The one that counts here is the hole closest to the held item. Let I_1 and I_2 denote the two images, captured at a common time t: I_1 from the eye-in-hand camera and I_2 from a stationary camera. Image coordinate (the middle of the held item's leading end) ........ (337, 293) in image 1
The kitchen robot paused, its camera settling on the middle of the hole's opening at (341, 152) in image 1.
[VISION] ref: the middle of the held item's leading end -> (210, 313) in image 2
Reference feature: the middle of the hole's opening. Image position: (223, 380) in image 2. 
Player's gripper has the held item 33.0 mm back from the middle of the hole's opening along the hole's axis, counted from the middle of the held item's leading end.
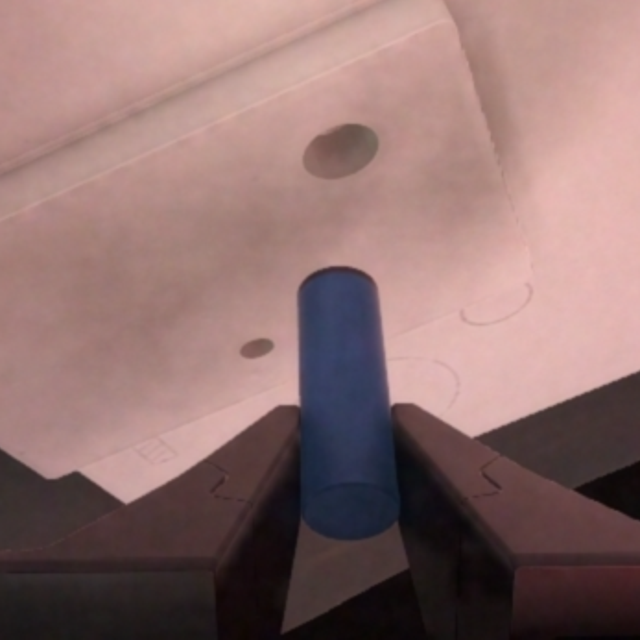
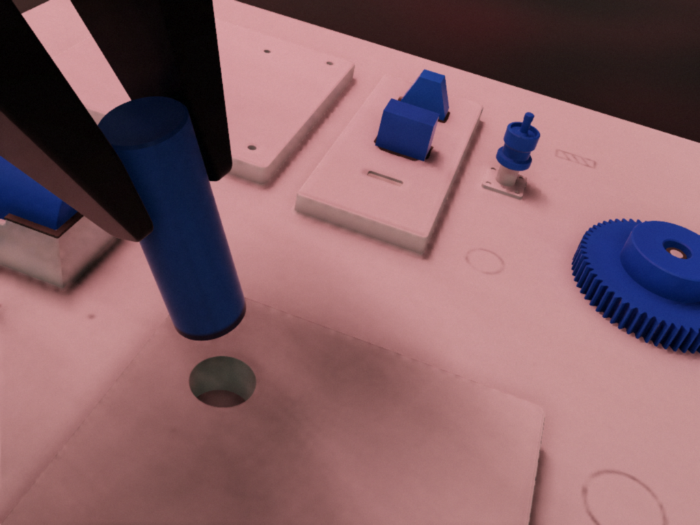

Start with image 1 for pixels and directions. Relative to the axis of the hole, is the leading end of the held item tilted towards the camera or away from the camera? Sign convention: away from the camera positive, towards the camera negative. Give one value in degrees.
12.9
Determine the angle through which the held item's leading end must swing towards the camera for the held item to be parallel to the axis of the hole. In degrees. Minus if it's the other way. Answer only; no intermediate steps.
12.9
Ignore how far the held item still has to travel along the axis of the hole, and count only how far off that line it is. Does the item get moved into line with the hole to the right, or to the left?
right
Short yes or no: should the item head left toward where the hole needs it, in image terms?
No
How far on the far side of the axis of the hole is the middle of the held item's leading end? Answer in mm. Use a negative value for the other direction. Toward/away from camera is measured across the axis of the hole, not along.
0.7
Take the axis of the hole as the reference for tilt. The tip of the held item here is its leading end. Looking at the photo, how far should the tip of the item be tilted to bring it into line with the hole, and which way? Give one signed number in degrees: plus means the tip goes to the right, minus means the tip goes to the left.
-10.3°
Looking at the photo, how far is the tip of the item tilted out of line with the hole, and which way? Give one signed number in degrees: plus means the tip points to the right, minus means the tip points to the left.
10.3°
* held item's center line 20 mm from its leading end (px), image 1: (343, 372)
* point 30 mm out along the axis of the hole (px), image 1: (383, 261)
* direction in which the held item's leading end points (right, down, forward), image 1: [-0.01, -0.64, 0.77]
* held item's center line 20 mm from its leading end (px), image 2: (186, 246)
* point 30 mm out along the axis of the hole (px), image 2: (231, 295)
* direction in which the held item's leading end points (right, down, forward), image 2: [0.10, 0.72, 0.69]
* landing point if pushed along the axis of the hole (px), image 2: (202, 409)
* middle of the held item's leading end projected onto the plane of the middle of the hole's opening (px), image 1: (296, 171)
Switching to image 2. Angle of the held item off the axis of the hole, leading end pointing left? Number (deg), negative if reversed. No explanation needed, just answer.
-16.2
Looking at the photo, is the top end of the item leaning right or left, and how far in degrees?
Left, 16.2°
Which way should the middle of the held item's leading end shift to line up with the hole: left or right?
right
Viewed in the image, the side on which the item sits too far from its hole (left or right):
Left
